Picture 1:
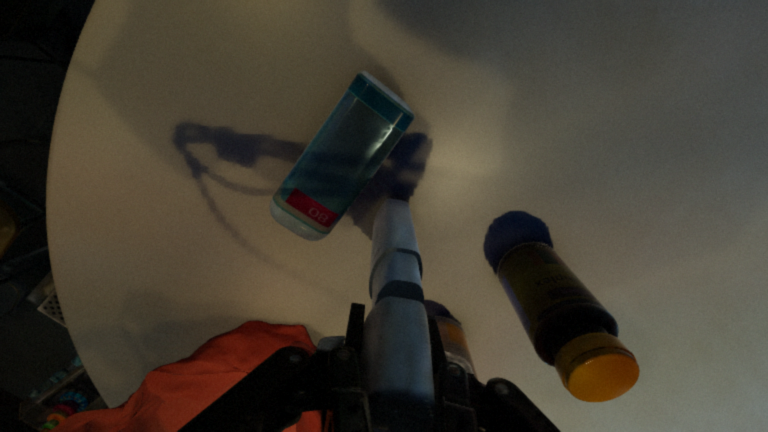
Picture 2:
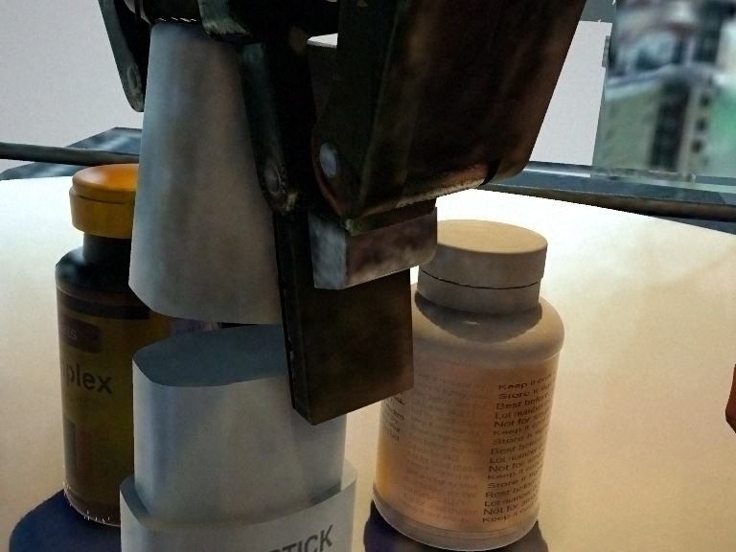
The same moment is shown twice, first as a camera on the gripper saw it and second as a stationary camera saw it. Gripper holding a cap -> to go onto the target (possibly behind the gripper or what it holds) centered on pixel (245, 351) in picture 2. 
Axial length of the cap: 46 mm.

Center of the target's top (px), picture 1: (397, 312)
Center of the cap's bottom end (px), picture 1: (393, 331)
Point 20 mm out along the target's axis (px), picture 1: (398, 342)
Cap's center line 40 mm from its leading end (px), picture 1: (392, 415)
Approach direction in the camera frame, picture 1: [0.00, -0.43, 0.90]
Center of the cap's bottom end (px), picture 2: (260, 294)
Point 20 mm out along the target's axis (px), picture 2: (248, 247)
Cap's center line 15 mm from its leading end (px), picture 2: (270, 214)
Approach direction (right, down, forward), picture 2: [-0.06, 0.95, 0.30]
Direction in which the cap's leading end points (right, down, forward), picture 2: [-0.16, 0.95, 0.27]
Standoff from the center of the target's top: 11 mm
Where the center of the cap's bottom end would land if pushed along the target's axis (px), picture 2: (258, 352)
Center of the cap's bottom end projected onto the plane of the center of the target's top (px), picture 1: (393, 315)
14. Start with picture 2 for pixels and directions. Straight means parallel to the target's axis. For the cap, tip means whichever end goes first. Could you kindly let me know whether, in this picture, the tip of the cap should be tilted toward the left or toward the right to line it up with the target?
The tip should be tilted toward the right.
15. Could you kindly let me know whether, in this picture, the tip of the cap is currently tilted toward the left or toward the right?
The tip is tilted toward the left.
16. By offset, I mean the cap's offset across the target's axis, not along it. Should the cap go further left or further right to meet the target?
left
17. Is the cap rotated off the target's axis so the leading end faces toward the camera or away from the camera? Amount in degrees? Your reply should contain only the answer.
Toward, 1°
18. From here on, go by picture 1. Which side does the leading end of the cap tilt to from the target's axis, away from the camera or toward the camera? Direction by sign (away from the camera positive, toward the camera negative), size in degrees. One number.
-5
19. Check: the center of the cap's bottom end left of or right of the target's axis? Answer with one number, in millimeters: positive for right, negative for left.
-2
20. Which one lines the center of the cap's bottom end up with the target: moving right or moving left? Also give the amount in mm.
Right, 2 mm
